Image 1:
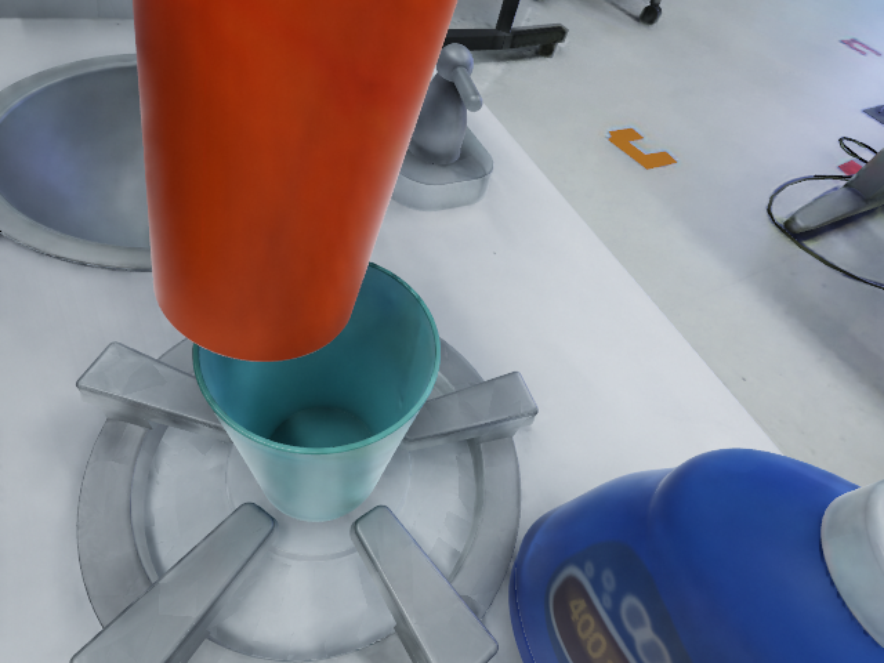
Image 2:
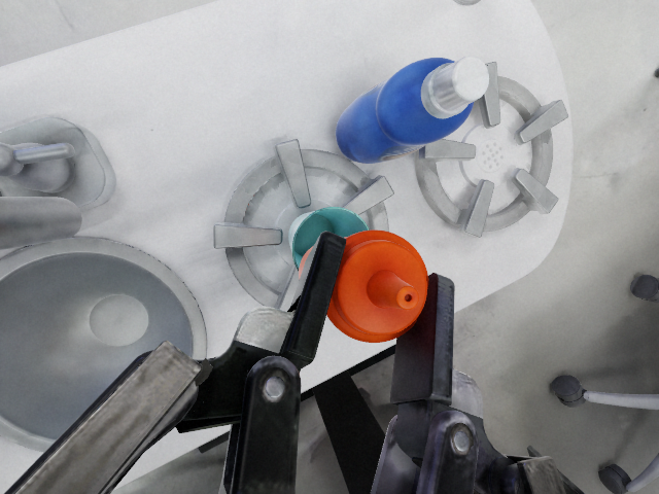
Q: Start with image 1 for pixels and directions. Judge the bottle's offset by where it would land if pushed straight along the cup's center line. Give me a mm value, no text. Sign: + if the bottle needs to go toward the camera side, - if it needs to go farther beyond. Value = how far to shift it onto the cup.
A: 6
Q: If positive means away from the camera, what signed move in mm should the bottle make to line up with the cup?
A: -6 mm
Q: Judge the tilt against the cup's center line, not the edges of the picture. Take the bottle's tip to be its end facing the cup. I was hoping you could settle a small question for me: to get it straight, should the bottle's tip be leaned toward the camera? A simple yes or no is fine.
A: No
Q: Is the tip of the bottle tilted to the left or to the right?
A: The tip is tilted to the left.
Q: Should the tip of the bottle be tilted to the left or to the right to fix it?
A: The tip should be tilted to the right.
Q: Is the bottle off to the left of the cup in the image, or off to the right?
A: It's off to the left.
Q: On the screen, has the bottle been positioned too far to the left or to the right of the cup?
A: It has been positioned too far to the left.
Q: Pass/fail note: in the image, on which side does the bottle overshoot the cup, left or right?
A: Left
